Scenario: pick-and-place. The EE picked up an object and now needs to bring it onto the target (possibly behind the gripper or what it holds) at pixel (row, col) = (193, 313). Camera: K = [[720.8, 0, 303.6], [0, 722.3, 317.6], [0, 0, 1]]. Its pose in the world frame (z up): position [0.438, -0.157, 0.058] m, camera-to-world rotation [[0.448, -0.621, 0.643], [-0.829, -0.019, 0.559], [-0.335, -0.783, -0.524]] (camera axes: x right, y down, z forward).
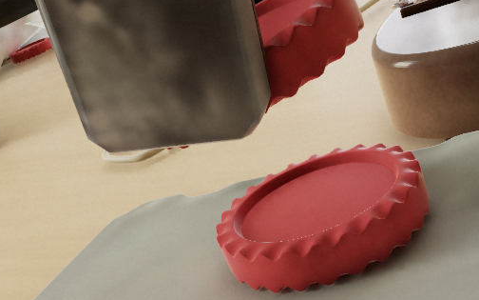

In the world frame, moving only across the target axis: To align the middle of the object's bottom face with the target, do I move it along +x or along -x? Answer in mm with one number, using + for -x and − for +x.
-1

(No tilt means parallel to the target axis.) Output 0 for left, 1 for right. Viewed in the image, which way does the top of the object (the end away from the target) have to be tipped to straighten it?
1

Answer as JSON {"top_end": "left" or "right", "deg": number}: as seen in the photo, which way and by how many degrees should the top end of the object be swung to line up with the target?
{"top_end": "right", "deg": 9}

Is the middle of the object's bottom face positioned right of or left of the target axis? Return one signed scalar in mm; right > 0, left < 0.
-2

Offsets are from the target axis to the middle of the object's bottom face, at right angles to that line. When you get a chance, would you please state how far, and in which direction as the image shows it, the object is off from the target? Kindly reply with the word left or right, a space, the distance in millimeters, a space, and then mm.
left 2 mm

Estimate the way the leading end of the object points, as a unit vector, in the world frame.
[0.09, -0.12, -0.99]

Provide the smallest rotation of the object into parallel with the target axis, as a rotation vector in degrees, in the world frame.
[7, 5, 0]

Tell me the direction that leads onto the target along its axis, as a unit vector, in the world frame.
[0.00, 0.00, -1.00]

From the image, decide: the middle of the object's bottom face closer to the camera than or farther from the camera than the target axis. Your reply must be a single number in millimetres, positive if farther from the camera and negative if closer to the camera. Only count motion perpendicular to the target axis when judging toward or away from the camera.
0

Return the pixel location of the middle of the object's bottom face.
(258, 81)

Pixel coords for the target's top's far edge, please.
(299, 158)

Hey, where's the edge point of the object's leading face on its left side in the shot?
(158, 141)

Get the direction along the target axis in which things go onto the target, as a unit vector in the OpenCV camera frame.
[0.34, 0.78, 0.52]

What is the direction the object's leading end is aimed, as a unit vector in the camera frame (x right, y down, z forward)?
[0.47, 0.72, 0.51]

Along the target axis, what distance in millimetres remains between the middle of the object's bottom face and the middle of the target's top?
18 mm

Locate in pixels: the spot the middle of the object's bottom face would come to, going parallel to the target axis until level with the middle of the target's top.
(303, 198)
